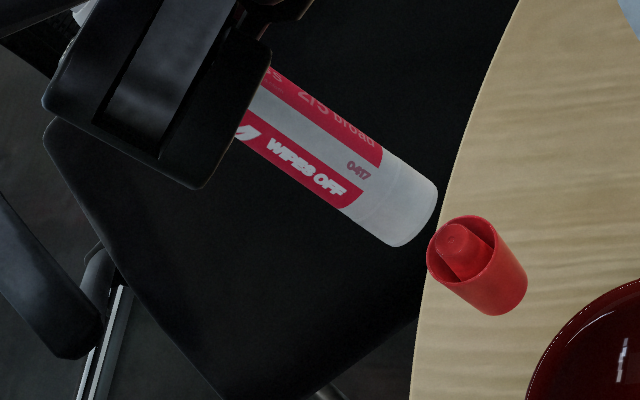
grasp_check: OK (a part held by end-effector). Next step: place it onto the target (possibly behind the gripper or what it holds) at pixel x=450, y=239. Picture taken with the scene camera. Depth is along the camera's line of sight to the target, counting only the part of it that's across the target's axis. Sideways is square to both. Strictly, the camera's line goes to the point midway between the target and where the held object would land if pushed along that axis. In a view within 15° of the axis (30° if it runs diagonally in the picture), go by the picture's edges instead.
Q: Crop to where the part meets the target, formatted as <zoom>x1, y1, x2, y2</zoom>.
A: <zoom>330, 110, 510, 290</zoom>
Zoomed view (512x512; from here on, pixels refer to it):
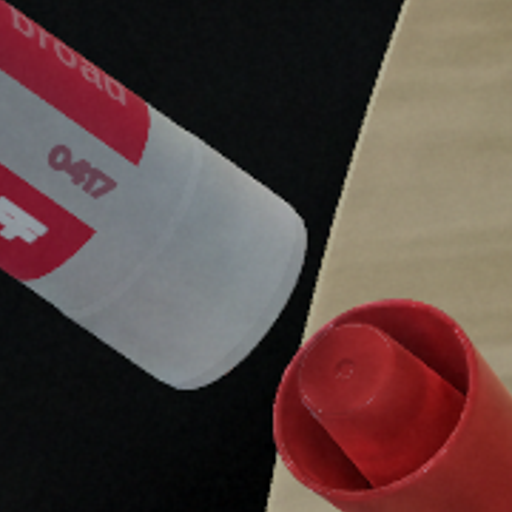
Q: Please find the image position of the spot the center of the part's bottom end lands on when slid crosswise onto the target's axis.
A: (309, 336)
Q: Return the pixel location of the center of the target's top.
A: (343, 368)
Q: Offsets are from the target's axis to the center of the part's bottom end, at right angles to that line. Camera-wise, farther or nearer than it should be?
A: Farther
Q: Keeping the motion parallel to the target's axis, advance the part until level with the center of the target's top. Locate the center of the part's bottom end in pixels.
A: (270, 333)
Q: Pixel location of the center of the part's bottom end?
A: (236, 300)
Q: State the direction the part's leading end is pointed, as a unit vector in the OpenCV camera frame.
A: [0.77, 0.53, 0.36]
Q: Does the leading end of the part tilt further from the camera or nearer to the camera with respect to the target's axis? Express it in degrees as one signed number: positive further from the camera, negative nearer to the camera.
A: -25
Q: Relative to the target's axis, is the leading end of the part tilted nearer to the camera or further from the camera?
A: Nearer
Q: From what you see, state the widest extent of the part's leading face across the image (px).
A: 217 px
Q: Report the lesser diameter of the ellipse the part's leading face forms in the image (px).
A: 90 px
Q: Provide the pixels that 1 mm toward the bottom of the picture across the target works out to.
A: 12.1
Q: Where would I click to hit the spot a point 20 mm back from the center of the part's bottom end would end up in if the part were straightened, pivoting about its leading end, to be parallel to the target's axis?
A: (117, 190)
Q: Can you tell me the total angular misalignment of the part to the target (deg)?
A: 26 degrees
